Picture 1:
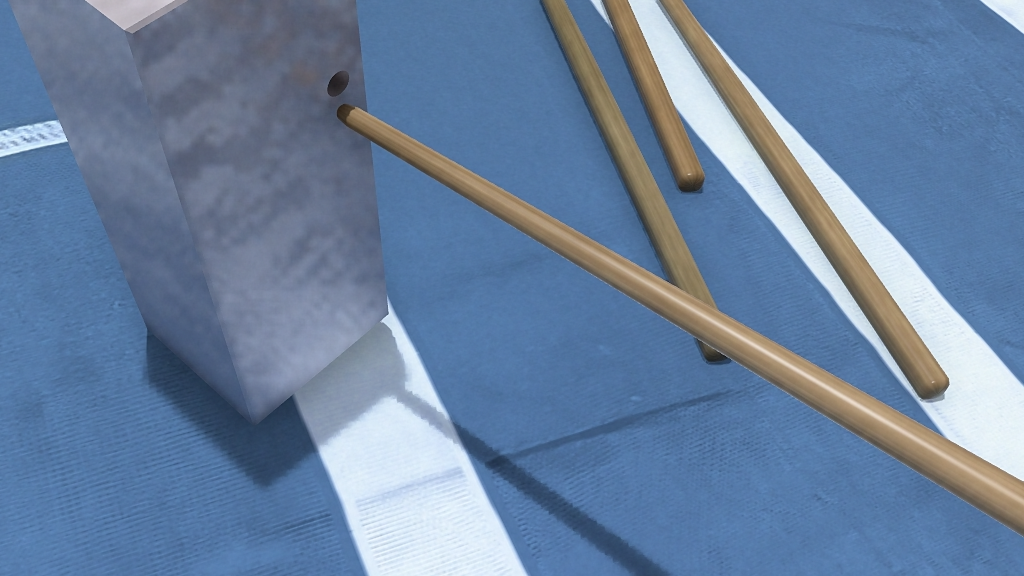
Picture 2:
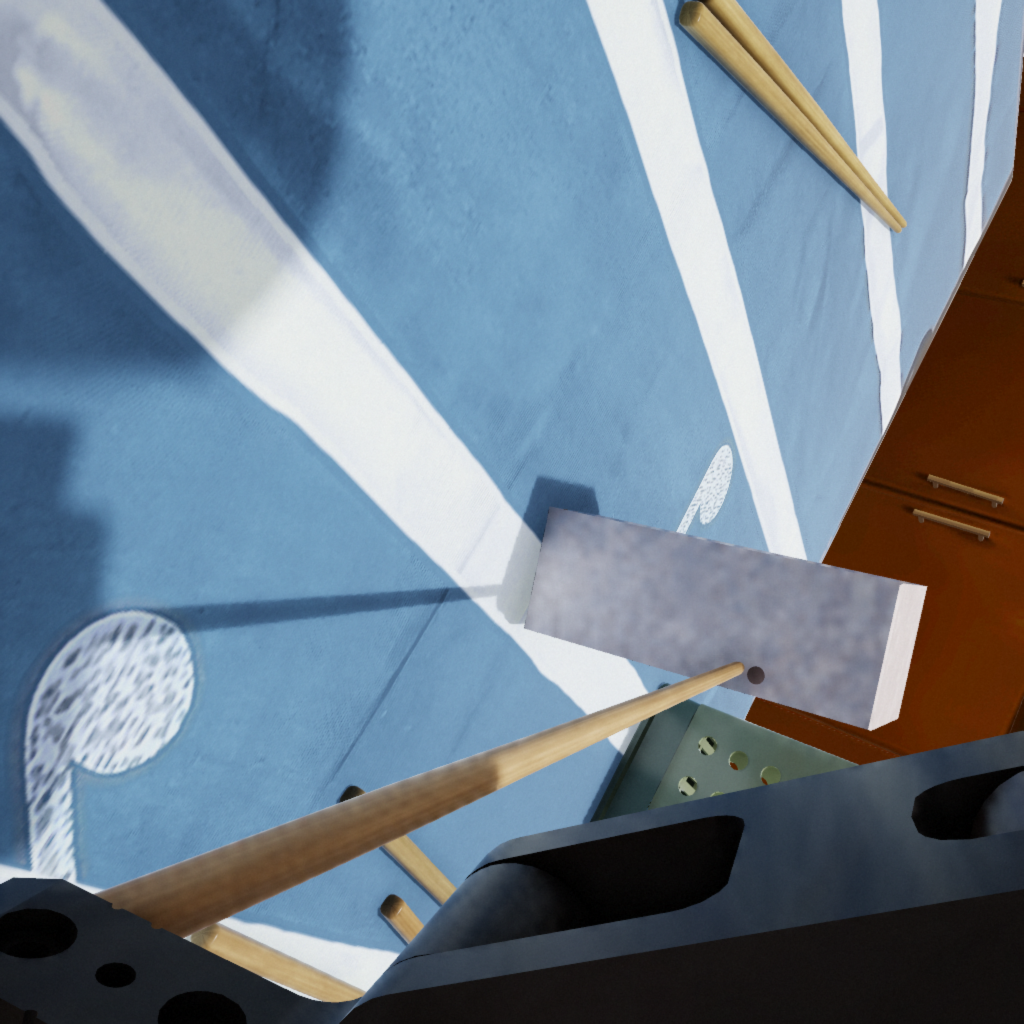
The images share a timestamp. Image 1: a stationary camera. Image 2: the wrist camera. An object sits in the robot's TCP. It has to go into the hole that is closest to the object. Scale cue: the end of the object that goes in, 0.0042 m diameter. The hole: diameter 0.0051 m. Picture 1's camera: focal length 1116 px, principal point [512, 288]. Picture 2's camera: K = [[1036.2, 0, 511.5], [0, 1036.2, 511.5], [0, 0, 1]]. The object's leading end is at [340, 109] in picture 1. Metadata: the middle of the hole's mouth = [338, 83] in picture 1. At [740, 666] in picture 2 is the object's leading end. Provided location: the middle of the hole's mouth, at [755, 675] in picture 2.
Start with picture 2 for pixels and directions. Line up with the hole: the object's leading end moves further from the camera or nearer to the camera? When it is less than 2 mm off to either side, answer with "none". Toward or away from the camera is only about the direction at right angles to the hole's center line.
nearer
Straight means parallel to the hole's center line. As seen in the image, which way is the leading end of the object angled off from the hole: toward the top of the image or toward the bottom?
top
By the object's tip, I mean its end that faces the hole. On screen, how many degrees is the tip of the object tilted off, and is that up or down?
5°, up
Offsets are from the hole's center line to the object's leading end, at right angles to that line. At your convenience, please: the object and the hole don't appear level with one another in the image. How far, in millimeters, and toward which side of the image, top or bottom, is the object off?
Toward the top, 3.0 mm
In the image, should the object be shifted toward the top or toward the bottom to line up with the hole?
Toward the bottom
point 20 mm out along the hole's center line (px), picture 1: [420, 142]
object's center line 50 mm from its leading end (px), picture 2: [675, 693]
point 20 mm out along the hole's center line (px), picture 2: [732, 679]
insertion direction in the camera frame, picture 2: [0.51, 0.08, 0.85]
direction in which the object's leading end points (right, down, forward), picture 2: [0.50, 0.00, 0.86]
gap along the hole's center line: 1.2 mm
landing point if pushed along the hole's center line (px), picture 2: [741, 666]
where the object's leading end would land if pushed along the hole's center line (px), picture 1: [335, 106]
